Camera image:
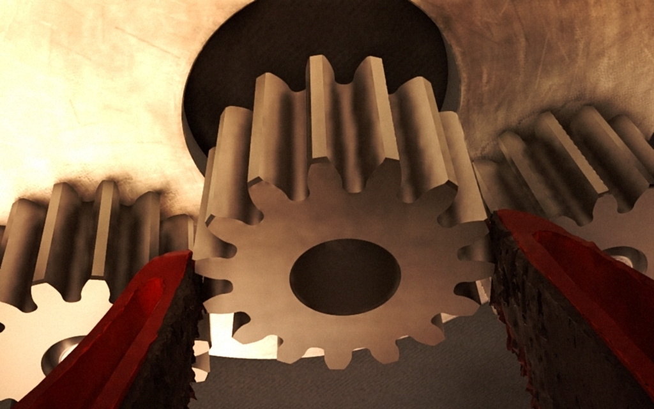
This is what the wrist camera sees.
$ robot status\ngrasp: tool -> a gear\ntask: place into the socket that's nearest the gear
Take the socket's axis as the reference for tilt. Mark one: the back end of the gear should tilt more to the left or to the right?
right
